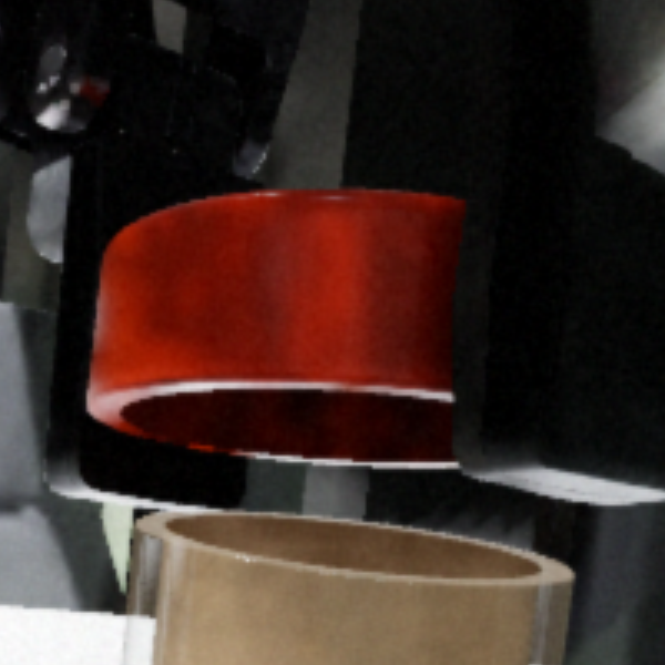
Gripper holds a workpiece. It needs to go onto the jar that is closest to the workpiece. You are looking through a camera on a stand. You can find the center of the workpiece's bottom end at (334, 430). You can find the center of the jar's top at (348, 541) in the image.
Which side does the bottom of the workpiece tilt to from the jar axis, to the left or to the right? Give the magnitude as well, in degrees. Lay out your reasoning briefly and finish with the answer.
Bottom at (334, 430)
10 mm back along its center line: (341, 321)
If it were straight, that would be at (346, 318)
The difference has a component of 4.7 px to the left
At about 11.39 px/mm, that's 4.7 / 11.39 = 0.4 mm
Its tail end leans asin(0.4 / 10) = 2° that way, so its bottom points to the right
Answer: 2° right

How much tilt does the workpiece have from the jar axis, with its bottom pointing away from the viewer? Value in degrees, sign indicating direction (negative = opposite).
-12

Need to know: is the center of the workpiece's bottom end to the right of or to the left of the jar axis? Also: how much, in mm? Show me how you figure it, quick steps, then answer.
Bottom at (334, 430), jar at (348, 541)
Gap along the axis ≈ 9.6 mm
Pushed straight on, it lands at (322, 536)
Its miss has a component of 26.3 px to the left
Scale that way ≈ 11.38 px/mm
Offset = 26.3 / 11.38 = 2.3 mm
Answer: 2.3 mm left

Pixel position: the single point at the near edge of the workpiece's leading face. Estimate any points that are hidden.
(334, 381)

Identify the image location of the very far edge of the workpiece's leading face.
(334, 465)

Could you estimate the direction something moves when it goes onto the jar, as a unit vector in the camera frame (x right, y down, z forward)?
[-0.09, 0.99, 0.11]

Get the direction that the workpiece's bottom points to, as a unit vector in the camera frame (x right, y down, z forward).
[-0.09, 0.99, -0.11]
